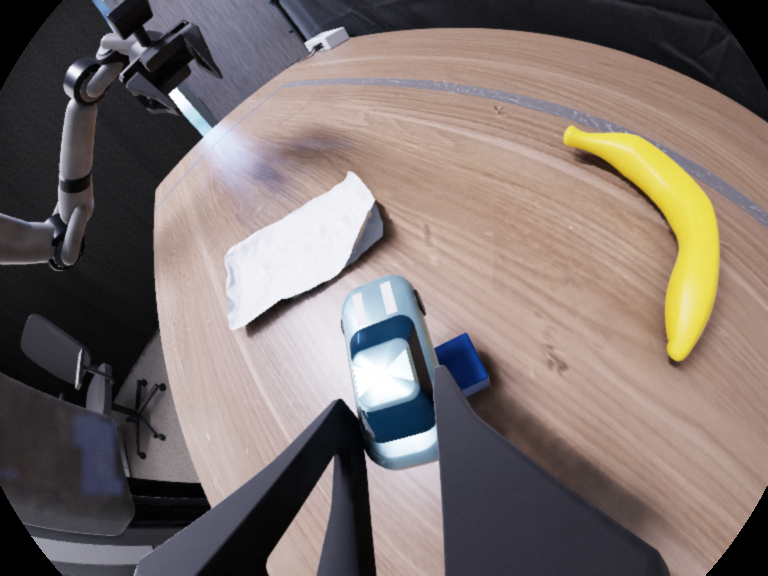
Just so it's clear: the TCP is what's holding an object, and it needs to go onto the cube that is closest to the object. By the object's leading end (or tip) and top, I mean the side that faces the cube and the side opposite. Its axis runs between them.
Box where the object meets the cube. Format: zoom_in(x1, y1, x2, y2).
zoom_in(300, 260, 510, 470)
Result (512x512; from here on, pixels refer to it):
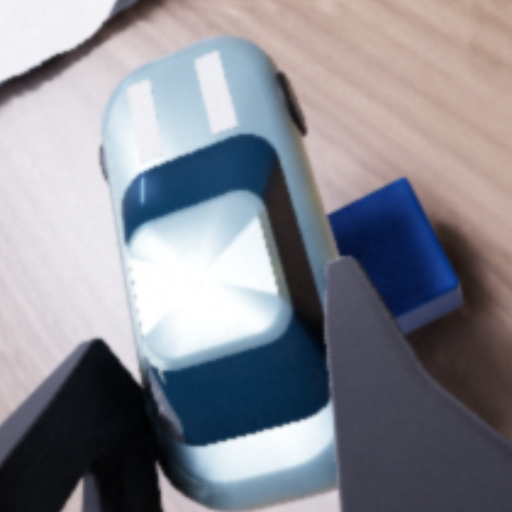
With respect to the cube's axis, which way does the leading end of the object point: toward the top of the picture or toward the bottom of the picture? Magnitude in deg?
2° down
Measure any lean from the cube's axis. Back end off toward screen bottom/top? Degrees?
Toward screen top, 2°
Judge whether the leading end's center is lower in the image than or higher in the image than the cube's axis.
Lower
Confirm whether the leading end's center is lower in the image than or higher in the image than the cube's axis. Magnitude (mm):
8 mm lower
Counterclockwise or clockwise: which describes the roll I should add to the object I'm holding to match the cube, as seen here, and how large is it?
Counterclockwise, 7°.
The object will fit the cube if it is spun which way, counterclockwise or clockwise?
counterclockwise
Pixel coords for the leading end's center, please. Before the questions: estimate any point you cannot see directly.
(242, 268)
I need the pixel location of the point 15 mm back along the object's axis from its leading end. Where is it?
(206, 240)
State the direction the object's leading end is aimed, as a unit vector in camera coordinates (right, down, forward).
[0.37, 0.49, 0.79]
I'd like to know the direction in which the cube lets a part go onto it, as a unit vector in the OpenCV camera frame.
[0.37, 0.45, 0.81]
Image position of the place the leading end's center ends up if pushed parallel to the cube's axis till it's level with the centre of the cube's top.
(297, 304)
